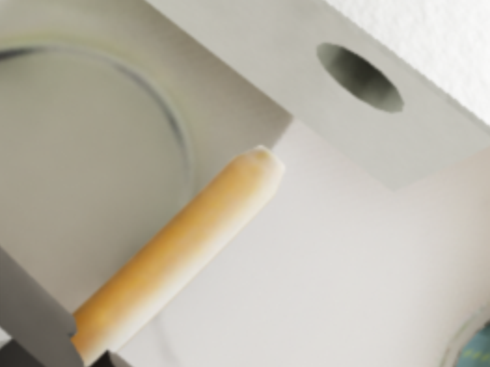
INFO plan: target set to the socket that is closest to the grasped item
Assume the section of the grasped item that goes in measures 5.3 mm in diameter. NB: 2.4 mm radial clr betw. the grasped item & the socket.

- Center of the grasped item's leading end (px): (272, 157)
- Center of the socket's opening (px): (359, 78)
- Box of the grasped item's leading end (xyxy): [255, 140, 290, 174]
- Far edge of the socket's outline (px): (348, 91)
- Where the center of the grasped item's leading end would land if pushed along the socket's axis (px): (339, 72)
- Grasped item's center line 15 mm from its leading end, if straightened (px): (166, 286)
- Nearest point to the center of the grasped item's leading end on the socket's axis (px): (291, 166)

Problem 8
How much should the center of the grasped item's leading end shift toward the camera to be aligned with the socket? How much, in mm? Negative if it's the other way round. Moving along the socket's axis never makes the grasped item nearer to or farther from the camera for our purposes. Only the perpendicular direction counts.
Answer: 1.9

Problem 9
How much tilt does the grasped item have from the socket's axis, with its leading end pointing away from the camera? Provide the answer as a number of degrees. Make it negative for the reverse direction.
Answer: 0

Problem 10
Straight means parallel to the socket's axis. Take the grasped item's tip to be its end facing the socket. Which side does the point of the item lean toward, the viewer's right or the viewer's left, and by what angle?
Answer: The viewer's right, 5°

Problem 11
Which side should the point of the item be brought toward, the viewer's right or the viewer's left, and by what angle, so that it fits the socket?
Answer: The viewer's left, 5°

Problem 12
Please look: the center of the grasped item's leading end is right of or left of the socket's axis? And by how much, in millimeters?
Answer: 1.9 mm left

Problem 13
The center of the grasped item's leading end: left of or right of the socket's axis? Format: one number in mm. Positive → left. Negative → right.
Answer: 1.9
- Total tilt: 5°
